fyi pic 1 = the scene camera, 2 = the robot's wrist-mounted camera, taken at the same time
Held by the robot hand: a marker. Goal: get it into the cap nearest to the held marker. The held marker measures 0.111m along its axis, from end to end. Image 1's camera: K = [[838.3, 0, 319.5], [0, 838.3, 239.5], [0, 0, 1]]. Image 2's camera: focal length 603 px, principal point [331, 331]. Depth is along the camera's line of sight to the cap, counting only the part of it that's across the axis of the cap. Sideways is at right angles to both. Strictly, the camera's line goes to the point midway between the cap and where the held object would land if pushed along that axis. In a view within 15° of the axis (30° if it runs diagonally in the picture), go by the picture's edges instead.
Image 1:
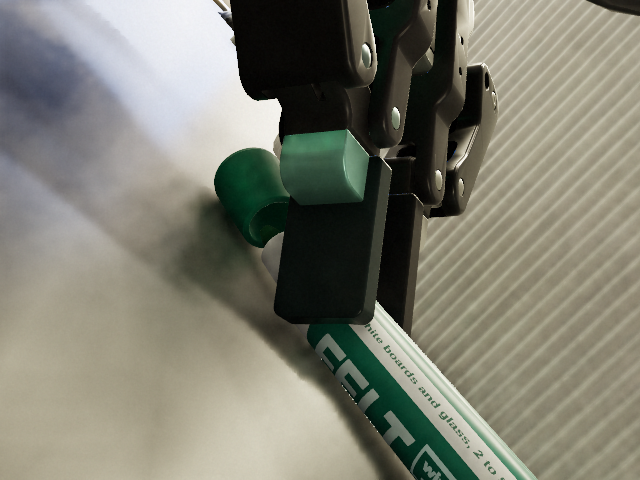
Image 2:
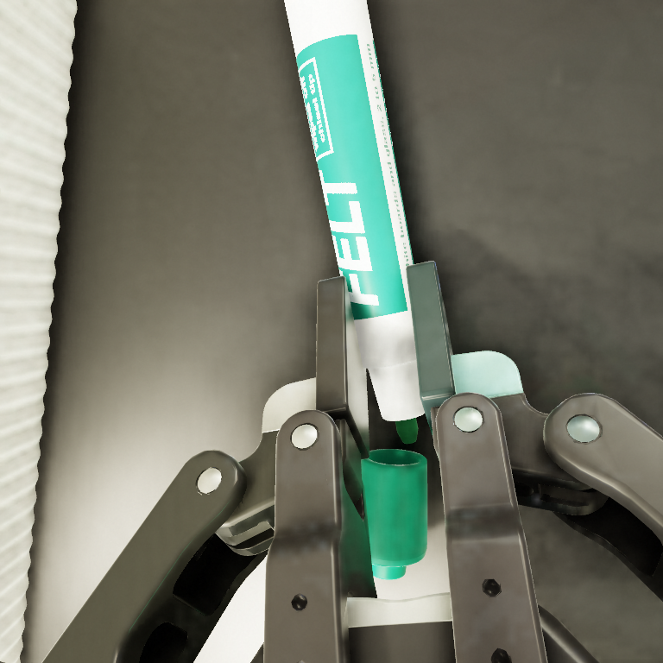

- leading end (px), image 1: [264, 229]
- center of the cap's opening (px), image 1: [274, 223]
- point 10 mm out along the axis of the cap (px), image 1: [289, 245]
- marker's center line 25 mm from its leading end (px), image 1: [320, 296]
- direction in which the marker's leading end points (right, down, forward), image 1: [-0.55, -0.62, 0.55]
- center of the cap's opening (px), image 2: [394, 457]
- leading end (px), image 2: [409, 442]
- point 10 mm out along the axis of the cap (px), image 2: [396, 416]
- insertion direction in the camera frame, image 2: [-0.04, 1.00, 0.07]
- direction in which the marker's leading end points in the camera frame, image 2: [0.20, 0.98, 0.09]
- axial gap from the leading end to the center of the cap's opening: 3 mm
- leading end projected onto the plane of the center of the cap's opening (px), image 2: [409, 456]
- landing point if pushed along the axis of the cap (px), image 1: [260, 222]

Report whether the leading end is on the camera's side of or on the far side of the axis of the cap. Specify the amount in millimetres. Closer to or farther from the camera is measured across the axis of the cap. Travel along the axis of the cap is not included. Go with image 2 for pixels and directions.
2 mm to the far side

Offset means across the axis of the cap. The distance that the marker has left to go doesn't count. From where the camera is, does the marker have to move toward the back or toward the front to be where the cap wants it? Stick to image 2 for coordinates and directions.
front

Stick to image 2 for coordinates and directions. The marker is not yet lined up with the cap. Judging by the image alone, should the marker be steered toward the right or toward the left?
Toward the left

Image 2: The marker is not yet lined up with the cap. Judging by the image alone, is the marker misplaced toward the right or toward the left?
Toward the right

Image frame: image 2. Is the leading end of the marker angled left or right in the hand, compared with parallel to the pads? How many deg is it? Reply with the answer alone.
0°

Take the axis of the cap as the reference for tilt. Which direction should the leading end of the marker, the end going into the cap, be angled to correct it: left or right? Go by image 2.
left

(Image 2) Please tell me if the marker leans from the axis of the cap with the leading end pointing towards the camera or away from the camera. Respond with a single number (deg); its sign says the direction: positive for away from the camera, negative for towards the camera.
3

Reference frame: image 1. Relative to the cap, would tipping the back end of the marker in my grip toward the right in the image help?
No

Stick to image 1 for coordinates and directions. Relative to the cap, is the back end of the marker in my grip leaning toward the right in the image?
Yes
